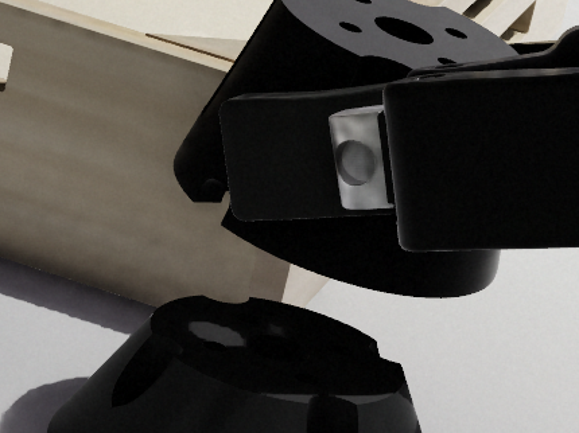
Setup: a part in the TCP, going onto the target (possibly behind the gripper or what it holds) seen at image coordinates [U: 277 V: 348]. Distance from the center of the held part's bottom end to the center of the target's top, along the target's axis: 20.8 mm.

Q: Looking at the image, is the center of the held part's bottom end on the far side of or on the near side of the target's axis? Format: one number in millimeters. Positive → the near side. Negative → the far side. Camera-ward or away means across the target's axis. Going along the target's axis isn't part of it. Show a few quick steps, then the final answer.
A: Lower end at (336, 214), target at (277, 348)
Gap along the axis ≈ 20.8 mm
Pushed straight on, it lands at (310, 317)
Its miss has a component of 37.7 px to the far side
Scale that way ≈ 1.95 px/mm
Offset = 37.7 / 1.95 = 19.3 mm
So: -19.3

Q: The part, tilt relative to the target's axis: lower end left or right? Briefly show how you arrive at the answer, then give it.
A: Lower end at (336, 214)
30 mm back along its center line: (390, 67)
If it were straight, that would be at (374, 61)
The difference has a component of 17.2 px right
At about 5.57 px/mm, that's 17.2 / 5.57 = 3.1 mm
Its tail end leans asin(3.1 / 30) = 6° that way, so its lower end points left
So: left

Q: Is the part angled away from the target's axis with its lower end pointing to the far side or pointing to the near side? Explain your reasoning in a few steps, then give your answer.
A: If it were straight, the part would be seen about 71° from end-on
It's seen about 70° from end-on
Its tail end leans 71 - 70 = 1° to the near side, so its lower end points to the far side
So: far side

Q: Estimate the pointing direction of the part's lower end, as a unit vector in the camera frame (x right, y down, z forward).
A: [-0.32, 0.86, 0.39]

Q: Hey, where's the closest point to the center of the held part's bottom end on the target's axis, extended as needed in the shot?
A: (303, 242)
